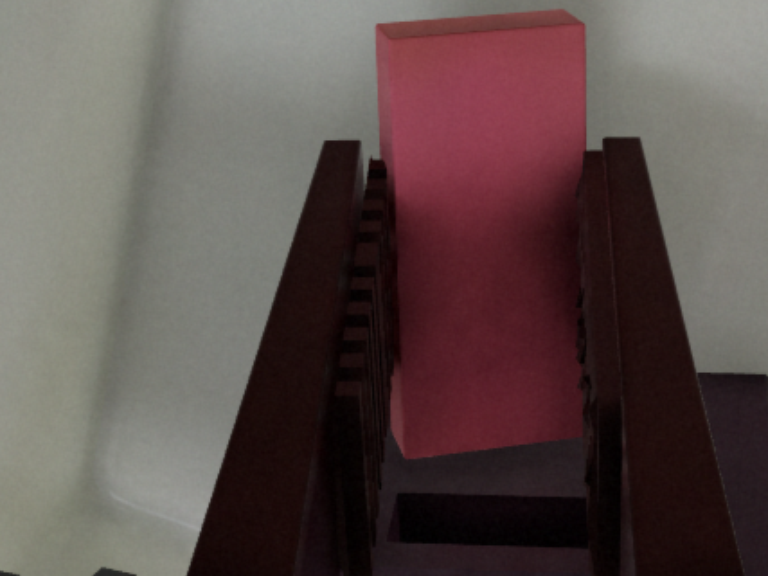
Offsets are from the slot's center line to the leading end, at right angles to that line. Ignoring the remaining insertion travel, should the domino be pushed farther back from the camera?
No.

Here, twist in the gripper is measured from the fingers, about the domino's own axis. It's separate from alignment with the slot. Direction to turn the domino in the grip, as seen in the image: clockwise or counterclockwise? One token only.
clockwise

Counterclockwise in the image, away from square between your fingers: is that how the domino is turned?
Yes

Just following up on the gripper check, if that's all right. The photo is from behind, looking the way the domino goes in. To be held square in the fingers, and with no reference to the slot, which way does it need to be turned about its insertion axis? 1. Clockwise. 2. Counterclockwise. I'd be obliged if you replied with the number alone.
1

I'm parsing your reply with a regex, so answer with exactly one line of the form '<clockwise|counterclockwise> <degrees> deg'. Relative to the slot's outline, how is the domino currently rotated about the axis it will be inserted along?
counterclockwise 20 deg

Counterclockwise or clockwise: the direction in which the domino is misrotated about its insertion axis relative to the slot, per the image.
counterclockwise

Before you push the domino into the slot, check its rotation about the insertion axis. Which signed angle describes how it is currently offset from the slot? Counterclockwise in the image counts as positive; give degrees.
+20°

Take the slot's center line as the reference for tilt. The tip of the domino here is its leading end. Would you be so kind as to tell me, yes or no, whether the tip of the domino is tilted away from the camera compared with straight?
No

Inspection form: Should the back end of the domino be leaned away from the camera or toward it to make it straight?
The back end should be leaned 7° toward the camera.
